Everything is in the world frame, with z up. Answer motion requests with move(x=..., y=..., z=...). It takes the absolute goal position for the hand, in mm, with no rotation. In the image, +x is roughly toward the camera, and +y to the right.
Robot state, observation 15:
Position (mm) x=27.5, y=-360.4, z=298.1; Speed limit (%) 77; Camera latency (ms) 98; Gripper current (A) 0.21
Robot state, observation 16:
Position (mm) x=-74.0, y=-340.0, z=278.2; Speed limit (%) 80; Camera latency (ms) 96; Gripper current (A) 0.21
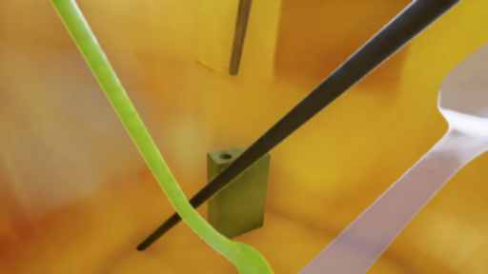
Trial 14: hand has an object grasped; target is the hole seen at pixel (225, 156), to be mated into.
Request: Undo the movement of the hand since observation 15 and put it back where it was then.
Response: move(x=27.5, y=-360.4, z=298.1)

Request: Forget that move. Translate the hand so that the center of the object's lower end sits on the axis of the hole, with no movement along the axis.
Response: move(x=-80.0, y=-342.2, z=278.2)
